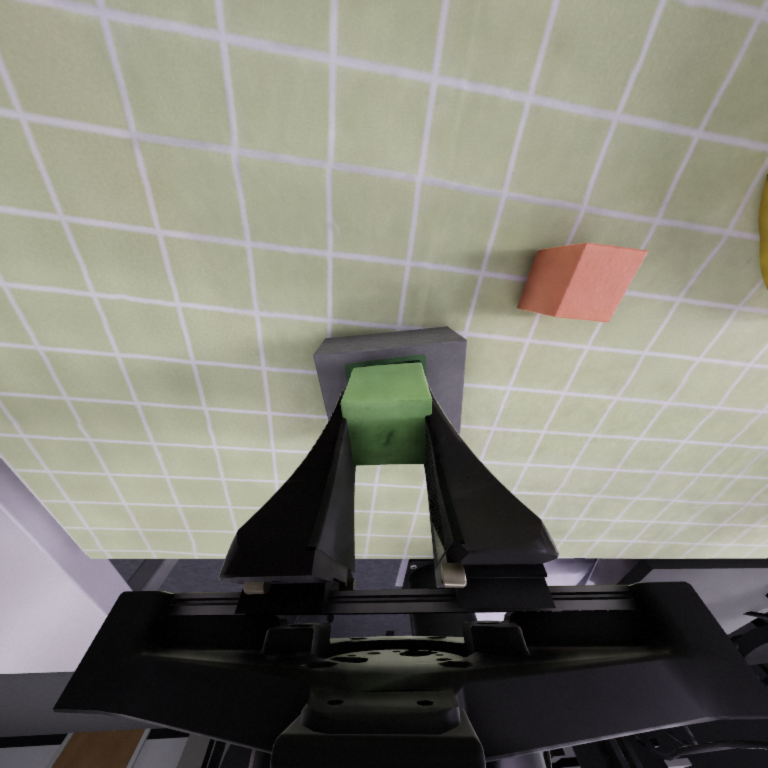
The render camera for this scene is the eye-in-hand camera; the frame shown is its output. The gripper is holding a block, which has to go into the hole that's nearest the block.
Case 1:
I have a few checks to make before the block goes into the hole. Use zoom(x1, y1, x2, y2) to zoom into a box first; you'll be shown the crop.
zoom(330, 330, 490, 490)
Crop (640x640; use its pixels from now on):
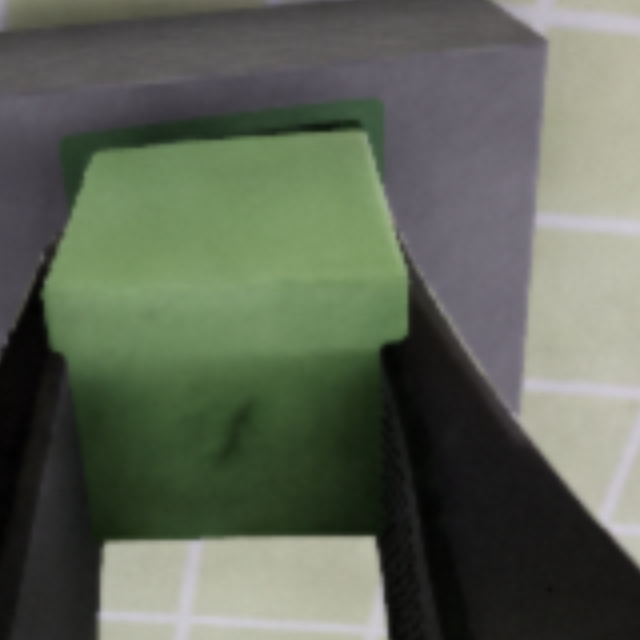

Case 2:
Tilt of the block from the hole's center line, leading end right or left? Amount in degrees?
right, 4°

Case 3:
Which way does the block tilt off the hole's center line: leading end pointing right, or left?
right

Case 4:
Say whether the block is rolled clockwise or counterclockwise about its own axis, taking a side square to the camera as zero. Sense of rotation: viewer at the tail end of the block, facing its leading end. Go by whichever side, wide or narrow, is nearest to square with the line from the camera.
counterclockwise

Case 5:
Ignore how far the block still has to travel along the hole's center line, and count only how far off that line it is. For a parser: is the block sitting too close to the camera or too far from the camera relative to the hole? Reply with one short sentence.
It is too close to the camera.

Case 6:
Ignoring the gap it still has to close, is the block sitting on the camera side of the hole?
Yes
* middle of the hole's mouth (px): [230, 257]
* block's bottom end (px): [234, 257]
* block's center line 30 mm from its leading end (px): [232, 392]
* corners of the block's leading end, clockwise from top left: [88, 143], [366, 129], [364, 360], [117, 369]
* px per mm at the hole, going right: 6.7
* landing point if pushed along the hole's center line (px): [228, 218]
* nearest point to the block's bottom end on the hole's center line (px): [235, 298]
